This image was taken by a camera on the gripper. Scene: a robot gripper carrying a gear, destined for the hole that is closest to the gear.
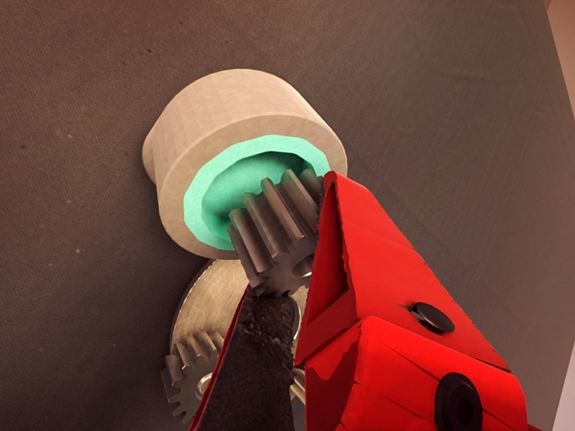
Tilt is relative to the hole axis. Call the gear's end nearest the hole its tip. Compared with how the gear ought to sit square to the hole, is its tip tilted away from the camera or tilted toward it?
Toward it

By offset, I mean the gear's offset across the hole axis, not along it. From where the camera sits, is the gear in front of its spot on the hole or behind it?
behind

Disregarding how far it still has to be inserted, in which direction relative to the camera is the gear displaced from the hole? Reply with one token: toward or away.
away

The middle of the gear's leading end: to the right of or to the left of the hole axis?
right

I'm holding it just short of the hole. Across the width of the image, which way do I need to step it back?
To the left.

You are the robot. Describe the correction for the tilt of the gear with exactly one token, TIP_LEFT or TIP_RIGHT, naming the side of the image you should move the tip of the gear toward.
TIP_RIGHT

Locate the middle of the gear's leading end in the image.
(279, 211)

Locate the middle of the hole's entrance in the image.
(263, 203)

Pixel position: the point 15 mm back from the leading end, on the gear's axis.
(297, 241)

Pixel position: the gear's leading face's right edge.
(326, 185)

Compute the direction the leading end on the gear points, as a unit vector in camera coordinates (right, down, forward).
[-0.44, -0.72, 0.54]

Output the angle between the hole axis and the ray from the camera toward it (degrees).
48

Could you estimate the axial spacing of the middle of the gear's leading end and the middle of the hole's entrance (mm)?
6.5

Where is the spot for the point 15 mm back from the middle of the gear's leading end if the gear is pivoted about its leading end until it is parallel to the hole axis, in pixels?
(294, 240)

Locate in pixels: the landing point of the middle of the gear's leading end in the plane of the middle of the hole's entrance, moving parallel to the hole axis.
(273, 200)
